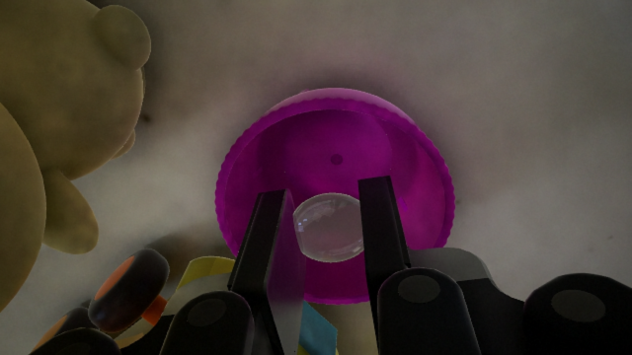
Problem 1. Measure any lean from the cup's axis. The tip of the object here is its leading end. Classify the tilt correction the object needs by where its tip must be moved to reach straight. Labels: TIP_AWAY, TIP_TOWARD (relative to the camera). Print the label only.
TIP_AWAY
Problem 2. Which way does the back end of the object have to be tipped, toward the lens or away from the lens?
Toward the lens
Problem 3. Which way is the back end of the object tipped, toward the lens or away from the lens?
Away from the lens
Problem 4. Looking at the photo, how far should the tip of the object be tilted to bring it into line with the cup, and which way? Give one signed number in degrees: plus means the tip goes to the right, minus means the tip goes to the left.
2°
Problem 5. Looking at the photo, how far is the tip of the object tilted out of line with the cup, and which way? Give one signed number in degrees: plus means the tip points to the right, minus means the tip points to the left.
-2°
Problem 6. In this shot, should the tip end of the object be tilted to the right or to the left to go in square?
It should be tilted to the right.
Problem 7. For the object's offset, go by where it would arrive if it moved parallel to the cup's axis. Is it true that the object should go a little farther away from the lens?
Yes
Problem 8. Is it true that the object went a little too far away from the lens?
No
